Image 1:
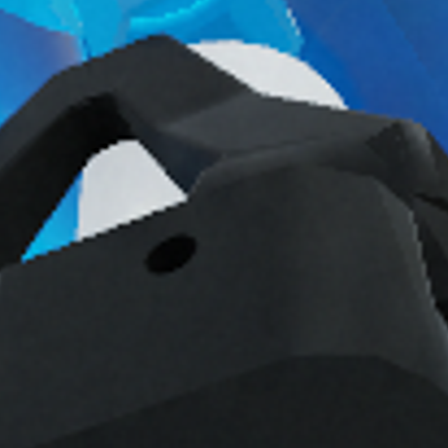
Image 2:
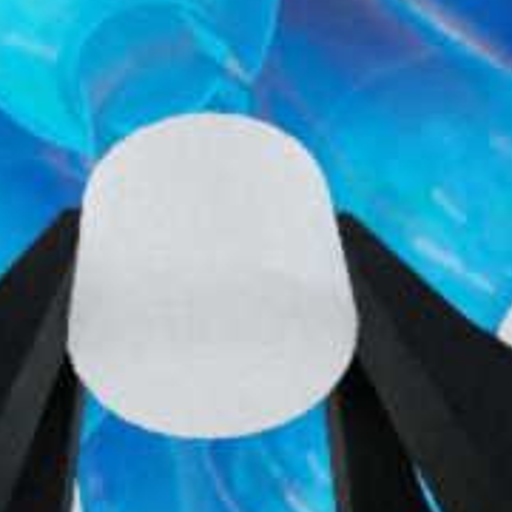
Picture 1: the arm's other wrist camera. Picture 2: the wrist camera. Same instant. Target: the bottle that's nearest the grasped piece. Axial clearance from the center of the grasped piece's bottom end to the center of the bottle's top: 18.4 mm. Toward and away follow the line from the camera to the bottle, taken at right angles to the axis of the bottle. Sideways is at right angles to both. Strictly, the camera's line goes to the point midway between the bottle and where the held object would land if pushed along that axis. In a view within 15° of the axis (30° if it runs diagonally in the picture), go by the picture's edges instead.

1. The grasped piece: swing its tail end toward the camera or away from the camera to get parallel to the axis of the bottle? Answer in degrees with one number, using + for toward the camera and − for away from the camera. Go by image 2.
5

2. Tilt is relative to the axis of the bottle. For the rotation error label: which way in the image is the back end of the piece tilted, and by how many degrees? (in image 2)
Left, 13°

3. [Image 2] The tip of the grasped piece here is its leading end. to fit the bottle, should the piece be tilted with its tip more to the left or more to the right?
left

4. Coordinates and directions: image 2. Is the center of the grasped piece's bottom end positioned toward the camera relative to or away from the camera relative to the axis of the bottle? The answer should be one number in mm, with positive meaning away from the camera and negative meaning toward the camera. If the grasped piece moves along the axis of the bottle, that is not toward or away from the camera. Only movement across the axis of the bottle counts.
2.2

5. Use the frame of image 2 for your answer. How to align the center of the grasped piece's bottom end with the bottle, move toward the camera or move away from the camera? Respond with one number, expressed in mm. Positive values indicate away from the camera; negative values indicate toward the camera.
-2.2

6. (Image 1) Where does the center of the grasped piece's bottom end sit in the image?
[222, 165]

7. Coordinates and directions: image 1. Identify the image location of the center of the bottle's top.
[202, 61]

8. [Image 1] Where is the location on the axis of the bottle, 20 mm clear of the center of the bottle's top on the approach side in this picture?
[244, 164]

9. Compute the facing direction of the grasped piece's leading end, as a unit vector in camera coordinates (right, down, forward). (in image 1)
[0.00, -0.37, 0.93]

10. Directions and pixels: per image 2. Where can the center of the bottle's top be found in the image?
[177, 134]

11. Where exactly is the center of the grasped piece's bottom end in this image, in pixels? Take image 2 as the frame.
[206, 214]

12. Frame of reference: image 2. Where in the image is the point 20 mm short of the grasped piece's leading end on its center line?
[212, 333]

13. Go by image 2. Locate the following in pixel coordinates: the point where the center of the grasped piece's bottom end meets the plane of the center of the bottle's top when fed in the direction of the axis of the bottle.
[178, 149]

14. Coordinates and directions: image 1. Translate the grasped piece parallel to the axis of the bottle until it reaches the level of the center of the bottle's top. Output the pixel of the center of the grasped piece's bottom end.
[185, 70]
